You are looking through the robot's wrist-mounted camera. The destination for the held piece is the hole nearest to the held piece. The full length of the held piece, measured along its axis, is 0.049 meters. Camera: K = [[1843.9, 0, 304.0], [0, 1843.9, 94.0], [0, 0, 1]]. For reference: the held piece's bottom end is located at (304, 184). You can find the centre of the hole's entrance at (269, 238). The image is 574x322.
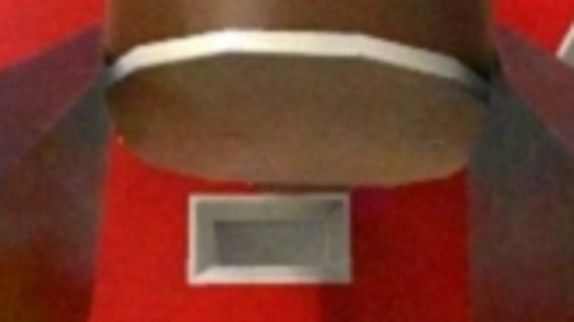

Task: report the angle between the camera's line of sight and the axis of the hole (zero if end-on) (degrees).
17°

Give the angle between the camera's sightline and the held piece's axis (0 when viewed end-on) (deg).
14°

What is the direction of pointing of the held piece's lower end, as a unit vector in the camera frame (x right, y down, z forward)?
[0.01, 0.29, 0.96]

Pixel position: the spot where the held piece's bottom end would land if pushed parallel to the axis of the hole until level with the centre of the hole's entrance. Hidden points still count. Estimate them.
(304, 189)

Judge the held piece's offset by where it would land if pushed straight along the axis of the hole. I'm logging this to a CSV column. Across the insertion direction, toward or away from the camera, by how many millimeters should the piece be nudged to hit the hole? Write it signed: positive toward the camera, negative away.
4.3

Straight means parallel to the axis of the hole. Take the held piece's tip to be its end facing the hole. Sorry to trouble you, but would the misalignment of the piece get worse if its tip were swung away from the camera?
Yes

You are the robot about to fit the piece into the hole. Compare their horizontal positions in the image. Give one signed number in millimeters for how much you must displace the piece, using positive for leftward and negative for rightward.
+3.2 mm

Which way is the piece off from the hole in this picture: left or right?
right

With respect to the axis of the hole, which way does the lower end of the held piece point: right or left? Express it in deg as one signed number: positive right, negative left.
1

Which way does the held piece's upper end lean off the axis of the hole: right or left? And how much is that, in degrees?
Left, 1°

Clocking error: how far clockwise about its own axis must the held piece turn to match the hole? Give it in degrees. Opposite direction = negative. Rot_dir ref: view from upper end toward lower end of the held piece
-3

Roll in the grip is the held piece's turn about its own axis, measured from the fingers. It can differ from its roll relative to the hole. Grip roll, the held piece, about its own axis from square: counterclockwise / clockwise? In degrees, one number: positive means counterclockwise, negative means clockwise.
1
